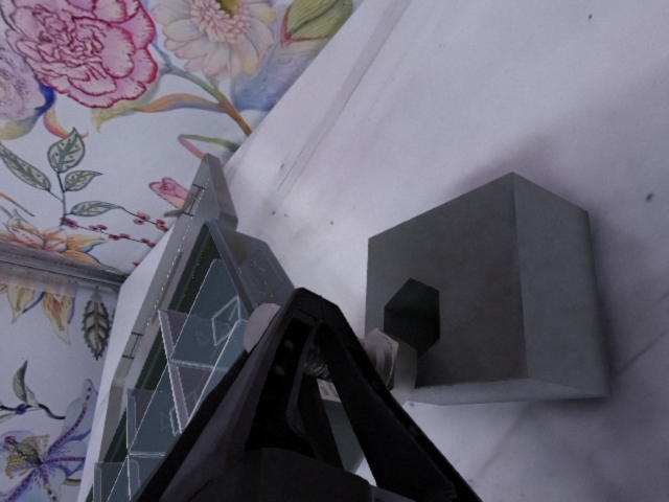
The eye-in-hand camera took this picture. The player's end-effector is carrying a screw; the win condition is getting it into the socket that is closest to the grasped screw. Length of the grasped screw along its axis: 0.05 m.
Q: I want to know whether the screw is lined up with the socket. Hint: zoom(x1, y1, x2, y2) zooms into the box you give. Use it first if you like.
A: zoom(200, 132, 570, 502)
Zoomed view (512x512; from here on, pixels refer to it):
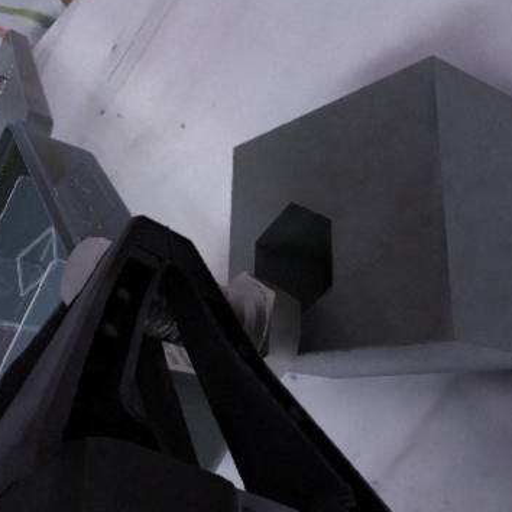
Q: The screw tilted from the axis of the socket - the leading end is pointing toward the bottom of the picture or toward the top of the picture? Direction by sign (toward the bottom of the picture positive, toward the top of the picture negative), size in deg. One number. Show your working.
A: Leading end at (265, 338)
50 mm back along its center line: (78, 270)
If it were straight, that would be at (68, 303)
The difference has a component of 33.9 px toward the top of the picture
At about 5.24 px/mm, that's 33.9 / 5.24 = 6.5 mm
Its back end leans asin(6.5 / 50) = 7° that way, so its leading end points toward the bottom of the picture
Answer: 7
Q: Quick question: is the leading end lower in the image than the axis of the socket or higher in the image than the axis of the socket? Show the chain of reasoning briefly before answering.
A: Leading end at (265, 338), socket at (290, 261)
Gap along the axis ≈ 6.1 mm
Pushed straight in, it lands at (285, 342)
Its miss has a component of 79.4 px toward the bottom of the picture
Scale that way ≈ 4.26 px/mm
Offset = 79.4 / 4.26 = 18.6 mm
Answer: lower
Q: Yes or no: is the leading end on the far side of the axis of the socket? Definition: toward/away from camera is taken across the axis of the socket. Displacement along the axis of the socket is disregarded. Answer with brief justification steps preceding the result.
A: Leading end at (265, 338), socket at (290, 261)
Gap along the axis ≈ 6.1 mm
Pushed straight in, it lands at (285, 342)
Its miss has a component of 9.4 px to the near side
Scale that way ≈ 2.83 px/mm
Offset = 9.4 / 2.83 = 3.3 mm
Answer: no
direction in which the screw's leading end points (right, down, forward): [0.78, 0.38, 0.49]
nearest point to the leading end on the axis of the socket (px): (271, 257)
